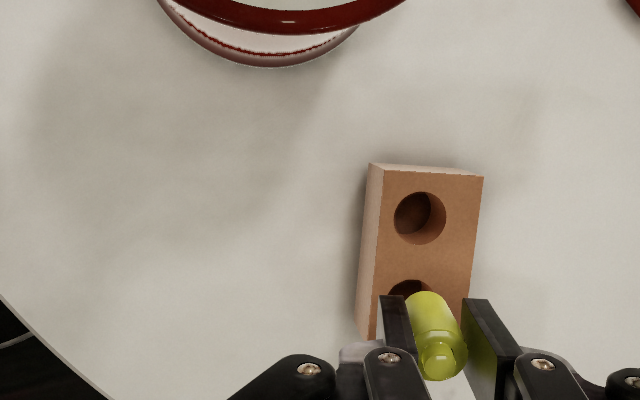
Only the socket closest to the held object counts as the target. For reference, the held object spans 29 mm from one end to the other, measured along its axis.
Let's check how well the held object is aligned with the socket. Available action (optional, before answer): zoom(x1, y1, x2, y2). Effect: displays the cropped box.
zoom(290, 180, 500, 390)
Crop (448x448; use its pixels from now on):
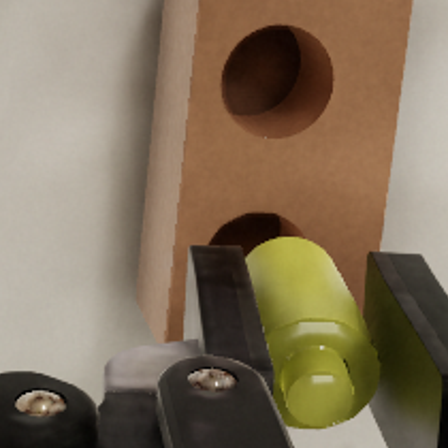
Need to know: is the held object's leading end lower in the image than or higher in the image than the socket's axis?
Higher
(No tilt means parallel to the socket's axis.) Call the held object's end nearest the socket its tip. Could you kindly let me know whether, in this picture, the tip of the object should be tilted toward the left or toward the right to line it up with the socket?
The tip should be tilted toward the left.
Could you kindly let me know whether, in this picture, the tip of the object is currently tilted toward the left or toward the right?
The tip is tilted toward the right.
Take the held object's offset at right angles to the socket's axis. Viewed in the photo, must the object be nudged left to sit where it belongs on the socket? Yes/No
No
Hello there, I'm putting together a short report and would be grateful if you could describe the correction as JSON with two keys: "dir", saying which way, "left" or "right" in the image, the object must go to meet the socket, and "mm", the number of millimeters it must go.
{"dir": "right", "mm": 2.3}
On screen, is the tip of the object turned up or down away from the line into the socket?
up
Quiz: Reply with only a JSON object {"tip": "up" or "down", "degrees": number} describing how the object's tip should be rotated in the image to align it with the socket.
{"tip": "down", "degrees": 10.2}
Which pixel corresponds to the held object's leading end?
x=286, y=279
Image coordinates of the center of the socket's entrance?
x=256, y=267
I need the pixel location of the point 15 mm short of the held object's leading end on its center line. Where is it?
x=302, y=336
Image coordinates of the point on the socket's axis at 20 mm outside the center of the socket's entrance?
x=295, y=313
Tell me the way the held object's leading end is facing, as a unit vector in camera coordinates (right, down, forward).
[0.03, -0.35, 0.94]
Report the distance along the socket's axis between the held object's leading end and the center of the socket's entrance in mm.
21.9 mm
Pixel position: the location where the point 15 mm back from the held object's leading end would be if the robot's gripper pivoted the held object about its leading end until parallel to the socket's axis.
x=321, y=319
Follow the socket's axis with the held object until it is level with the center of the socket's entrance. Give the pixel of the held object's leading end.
x=245, y=231
